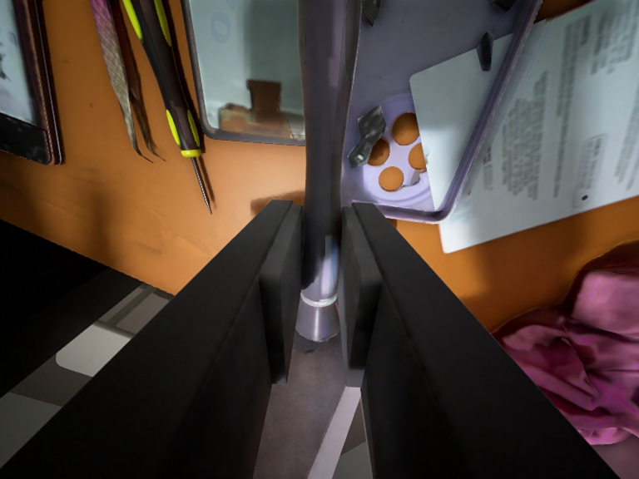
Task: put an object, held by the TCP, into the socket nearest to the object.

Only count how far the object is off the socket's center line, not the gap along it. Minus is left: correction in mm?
-4.7 mm
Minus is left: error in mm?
4.7 mm
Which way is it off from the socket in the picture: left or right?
Right
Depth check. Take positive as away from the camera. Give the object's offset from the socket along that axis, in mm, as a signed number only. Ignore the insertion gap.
-4.3
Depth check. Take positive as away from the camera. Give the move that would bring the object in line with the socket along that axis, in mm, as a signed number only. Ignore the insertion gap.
+4.3
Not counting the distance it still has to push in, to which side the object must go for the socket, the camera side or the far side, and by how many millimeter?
To the far side, 4.3 mm.
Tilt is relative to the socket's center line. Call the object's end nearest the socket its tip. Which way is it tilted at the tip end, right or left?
left
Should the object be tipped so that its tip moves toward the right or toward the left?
Its tip should move toward the right.
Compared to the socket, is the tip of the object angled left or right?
Left.
